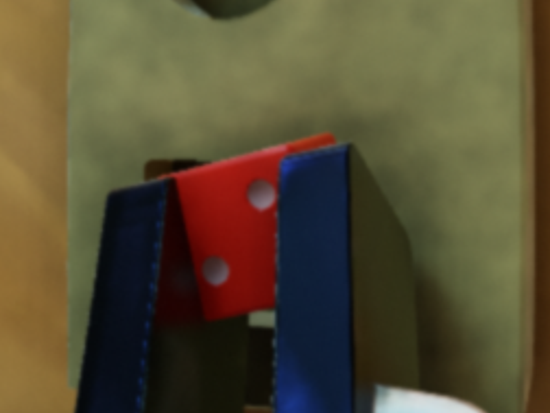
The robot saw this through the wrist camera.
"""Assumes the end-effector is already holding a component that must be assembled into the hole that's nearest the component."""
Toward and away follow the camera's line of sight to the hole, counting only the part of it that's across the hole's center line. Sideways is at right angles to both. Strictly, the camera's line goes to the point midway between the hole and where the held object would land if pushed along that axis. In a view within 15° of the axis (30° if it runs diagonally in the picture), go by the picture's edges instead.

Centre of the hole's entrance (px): (221, 243)
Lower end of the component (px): (288, 214)
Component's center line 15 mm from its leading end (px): (240, 236)
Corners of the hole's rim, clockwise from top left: (144, 158), (303, 162), (302, 328), (143, 318)
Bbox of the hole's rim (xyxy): [143, 158, 303, 328]
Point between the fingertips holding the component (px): (266, 216)
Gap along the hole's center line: 2.1 mm
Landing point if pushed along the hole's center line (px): (292, 213)
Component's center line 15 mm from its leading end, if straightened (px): (249, 228)
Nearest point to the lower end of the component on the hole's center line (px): (216, 245)

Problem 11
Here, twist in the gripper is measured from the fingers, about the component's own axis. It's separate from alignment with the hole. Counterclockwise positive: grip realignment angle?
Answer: -3°

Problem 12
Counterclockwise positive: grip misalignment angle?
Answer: +3°

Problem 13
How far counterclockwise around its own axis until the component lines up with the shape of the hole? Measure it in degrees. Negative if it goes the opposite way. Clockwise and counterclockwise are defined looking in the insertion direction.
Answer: -15

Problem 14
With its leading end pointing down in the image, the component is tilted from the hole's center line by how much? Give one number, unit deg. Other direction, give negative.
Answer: -2

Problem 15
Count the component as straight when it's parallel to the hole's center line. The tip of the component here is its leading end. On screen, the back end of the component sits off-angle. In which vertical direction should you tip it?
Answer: Up

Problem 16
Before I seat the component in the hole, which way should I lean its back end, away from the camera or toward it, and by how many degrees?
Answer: Toward the camera, by 5 degrees.

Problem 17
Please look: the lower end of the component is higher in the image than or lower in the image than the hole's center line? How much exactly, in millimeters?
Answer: Higher, 0.4 mm

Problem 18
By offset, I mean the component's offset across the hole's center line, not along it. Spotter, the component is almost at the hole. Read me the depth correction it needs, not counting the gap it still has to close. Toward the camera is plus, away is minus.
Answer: -9.2 mm

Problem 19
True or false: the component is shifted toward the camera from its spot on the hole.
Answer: True
